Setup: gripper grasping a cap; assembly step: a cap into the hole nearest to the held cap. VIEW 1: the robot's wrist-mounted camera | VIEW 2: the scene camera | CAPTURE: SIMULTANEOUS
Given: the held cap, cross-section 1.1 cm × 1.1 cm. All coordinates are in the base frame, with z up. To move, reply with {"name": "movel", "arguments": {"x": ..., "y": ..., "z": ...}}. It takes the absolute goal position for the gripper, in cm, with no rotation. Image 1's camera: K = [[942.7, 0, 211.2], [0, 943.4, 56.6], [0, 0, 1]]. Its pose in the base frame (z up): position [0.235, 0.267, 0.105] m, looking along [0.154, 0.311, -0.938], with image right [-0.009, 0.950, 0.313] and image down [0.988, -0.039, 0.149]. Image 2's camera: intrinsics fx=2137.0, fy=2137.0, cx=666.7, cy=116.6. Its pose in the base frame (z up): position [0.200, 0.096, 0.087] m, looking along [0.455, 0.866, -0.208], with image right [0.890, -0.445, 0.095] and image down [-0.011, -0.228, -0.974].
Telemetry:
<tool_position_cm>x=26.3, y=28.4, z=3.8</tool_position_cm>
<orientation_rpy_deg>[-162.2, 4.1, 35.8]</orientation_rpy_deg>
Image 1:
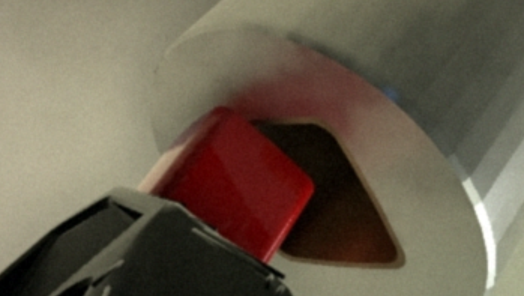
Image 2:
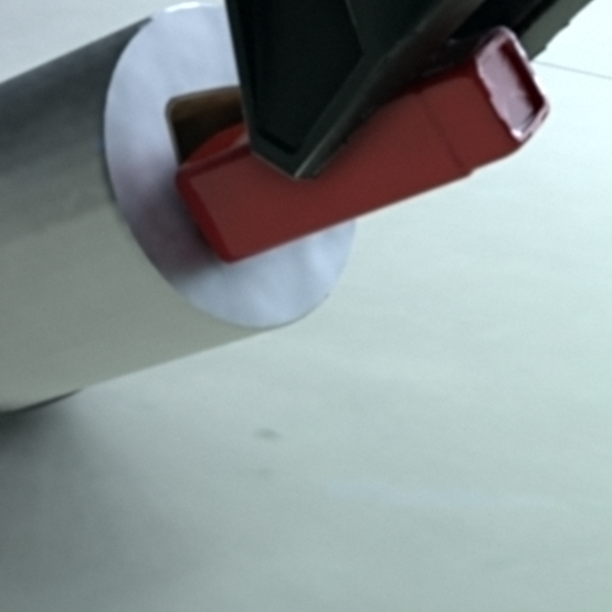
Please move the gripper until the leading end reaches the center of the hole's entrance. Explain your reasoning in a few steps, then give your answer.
Now at x=26.3, y=28.4, z=3.8
Move by x=0.3, y=0.4, z=0.2
x: 26.3 + 0.3 = 26.6
y: 28.4 + 0.4 = 28.8
z: 3.8 + 0.2 = 4.0
Answer: {"name": "movel", "arguments": {"x": 26.6, "y": 28.8, "z": 4.0}}

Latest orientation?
[-162.2, 4.1, 35.8]
